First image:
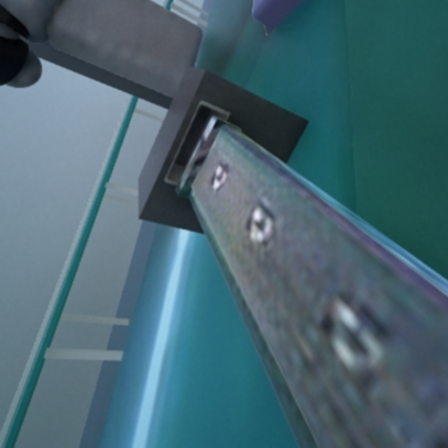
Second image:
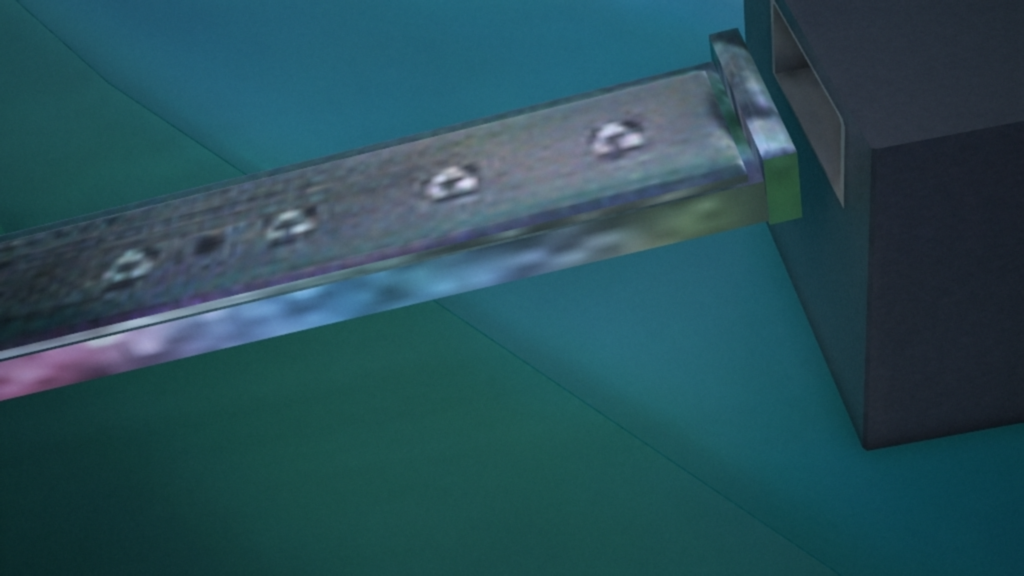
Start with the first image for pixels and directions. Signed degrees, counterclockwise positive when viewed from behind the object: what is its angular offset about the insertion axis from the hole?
-1.8

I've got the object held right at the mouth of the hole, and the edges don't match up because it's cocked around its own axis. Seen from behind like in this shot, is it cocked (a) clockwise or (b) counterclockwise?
a

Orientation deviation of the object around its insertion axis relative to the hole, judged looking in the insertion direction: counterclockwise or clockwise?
clockwise

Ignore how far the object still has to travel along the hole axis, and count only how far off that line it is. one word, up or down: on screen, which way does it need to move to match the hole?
up

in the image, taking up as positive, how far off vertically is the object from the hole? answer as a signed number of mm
-3.4 mm

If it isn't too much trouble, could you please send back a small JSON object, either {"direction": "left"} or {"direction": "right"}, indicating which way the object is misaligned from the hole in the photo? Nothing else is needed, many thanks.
{"direction": "right"}

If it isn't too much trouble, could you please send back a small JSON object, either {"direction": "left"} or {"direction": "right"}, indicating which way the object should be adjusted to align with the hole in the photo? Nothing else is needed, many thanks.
{"direction": "left"}

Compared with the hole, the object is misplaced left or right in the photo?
Right

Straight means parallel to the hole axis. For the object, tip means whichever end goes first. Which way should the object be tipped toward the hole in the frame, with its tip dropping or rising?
dropping

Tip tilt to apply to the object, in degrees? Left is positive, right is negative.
-2.9°
